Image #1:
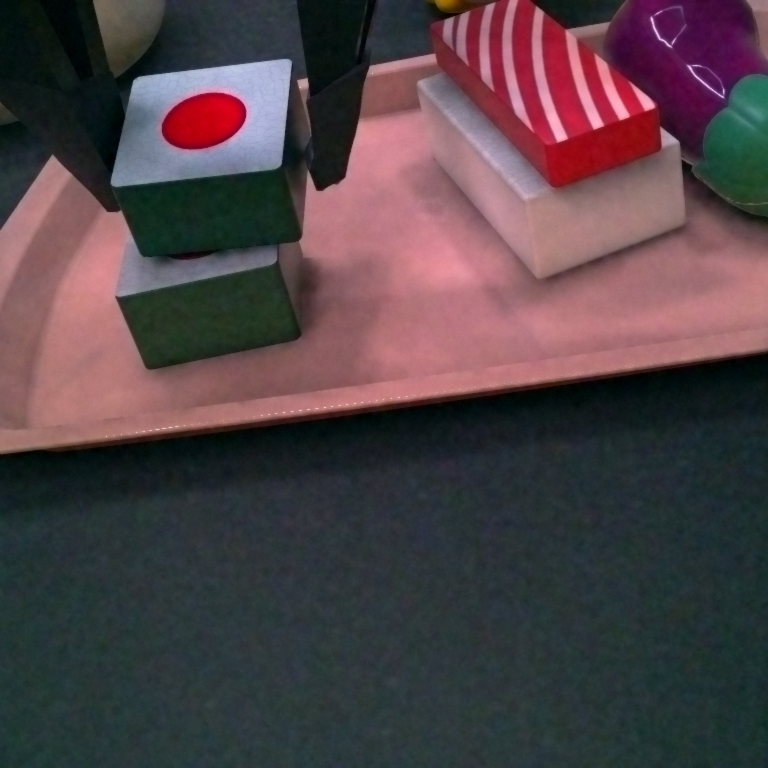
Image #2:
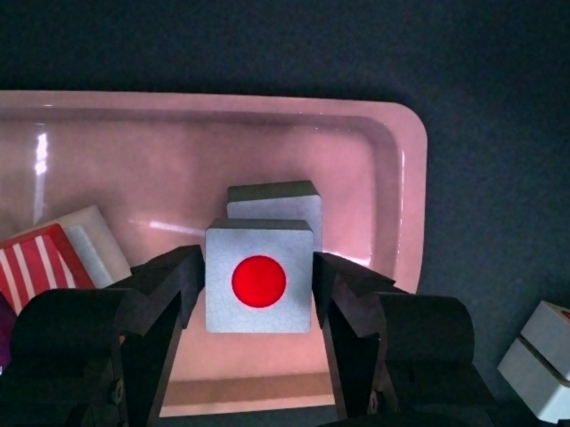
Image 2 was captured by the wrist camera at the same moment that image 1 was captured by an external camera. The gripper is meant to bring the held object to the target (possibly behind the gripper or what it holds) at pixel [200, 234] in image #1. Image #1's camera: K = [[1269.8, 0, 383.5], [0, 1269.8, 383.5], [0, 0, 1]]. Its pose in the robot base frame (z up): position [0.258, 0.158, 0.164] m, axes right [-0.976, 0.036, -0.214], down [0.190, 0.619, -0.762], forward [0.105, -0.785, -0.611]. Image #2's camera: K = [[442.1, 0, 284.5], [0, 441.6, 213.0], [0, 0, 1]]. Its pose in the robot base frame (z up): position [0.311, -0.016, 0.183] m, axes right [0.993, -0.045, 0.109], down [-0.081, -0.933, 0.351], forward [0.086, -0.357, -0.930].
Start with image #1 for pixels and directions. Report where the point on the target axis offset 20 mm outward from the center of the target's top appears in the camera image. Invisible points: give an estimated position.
(172, 157)

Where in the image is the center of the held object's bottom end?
(228, 193)

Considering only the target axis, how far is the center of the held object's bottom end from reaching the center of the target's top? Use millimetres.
5.1 mm

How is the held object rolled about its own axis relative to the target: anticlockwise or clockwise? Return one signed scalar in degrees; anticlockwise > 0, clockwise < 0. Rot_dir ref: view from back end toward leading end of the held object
-6

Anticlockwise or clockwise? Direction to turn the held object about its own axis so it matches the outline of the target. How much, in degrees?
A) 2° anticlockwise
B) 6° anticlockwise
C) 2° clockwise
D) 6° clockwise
B

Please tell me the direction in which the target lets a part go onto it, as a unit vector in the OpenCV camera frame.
[0.21, 0.76, 0.61]

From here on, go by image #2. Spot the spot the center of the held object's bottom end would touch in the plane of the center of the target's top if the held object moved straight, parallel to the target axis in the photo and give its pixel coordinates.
(258, 259)

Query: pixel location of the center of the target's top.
(276, 242)

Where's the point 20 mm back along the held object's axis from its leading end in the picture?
(258, 280)

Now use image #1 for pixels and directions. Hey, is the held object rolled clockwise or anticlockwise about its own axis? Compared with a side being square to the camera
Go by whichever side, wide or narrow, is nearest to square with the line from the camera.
clockwise

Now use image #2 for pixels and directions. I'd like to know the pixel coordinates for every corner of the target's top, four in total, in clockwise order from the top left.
(225, 202), (322, 193), (324, 279), (234, 288)

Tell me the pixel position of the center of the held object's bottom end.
(259, 265)

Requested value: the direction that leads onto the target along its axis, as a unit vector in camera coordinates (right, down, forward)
[-0.11, -0.35, 0.93]

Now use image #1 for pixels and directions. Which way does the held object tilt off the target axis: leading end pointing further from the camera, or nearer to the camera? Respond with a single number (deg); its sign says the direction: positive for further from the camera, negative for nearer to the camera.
12

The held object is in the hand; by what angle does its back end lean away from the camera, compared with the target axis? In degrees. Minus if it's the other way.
-12

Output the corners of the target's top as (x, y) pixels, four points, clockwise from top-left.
(131, 209), (281, 176), (277, 262), (111, 297)

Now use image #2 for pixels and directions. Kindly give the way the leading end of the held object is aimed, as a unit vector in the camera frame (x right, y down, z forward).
[-0.05, -0.15, 0.99]

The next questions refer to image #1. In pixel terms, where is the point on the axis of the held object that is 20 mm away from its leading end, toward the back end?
(205, 124)

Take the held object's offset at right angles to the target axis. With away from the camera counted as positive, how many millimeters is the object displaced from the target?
4.7 mm

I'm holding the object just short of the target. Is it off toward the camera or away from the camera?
It's off away from the camera.

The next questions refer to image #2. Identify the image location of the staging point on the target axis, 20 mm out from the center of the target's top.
(282, 265)

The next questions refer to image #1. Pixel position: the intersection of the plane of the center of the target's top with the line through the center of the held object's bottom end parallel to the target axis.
(234, 212)
